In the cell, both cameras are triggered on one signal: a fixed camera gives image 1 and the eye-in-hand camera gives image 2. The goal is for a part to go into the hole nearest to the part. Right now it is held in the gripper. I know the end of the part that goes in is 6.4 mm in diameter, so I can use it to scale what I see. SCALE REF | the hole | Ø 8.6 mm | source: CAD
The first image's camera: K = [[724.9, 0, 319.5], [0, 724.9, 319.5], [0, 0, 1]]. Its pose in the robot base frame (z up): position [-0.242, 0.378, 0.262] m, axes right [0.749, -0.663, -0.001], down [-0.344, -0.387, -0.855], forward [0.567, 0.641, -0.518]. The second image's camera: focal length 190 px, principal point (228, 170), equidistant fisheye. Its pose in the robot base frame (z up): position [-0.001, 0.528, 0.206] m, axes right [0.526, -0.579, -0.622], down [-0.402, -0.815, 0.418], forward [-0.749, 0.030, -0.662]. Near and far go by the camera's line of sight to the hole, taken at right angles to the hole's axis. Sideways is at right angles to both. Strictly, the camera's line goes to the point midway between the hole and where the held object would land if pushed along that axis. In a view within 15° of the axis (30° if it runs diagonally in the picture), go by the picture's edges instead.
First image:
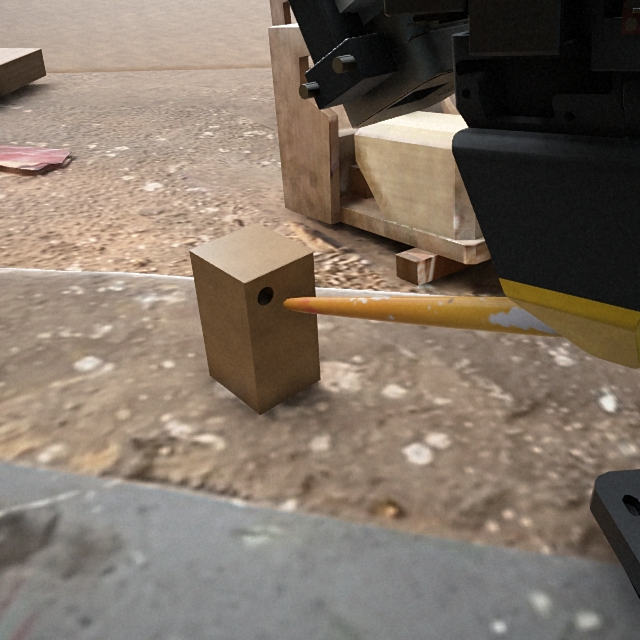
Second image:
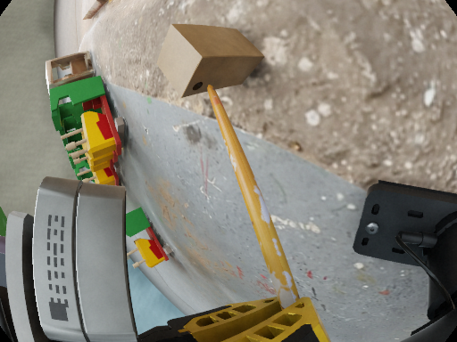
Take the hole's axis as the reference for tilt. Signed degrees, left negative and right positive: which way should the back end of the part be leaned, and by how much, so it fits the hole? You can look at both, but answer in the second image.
+12°
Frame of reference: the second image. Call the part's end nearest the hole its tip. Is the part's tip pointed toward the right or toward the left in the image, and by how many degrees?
Toward the right, 12°
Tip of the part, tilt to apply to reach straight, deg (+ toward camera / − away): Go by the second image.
17°
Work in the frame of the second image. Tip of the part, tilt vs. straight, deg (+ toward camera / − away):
-17°
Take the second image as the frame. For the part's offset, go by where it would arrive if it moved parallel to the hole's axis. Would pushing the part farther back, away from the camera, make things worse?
No
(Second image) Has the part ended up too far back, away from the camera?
No
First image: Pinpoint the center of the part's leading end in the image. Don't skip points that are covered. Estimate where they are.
(284, 304)
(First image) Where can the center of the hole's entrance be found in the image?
(265, 296)
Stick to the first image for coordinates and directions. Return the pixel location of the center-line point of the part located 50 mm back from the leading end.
(365, 308)
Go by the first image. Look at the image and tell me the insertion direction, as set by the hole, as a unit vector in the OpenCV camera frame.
[-0.66, -0.39, 0.64]
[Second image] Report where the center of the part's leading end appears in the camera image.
(209, 85)
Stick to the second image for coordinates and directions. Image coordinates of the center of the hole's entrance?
(197, 86)
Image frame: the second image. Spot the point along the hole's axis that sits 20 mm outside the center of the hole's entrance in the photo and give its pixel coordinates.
(213, 106)
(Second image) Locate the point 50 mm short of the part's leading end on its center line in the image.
(233, 146)
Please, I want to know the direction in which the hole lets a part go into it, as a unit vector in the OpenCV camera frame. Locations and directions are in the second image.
[-0.58, -0.81, 0.03]
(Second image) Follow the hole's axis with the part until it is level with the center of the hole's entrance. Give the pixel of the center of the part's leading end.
(204, 80)
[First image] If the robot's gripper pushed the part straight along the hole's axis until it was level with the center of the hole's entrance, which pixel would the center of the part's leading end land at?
(276, 299)
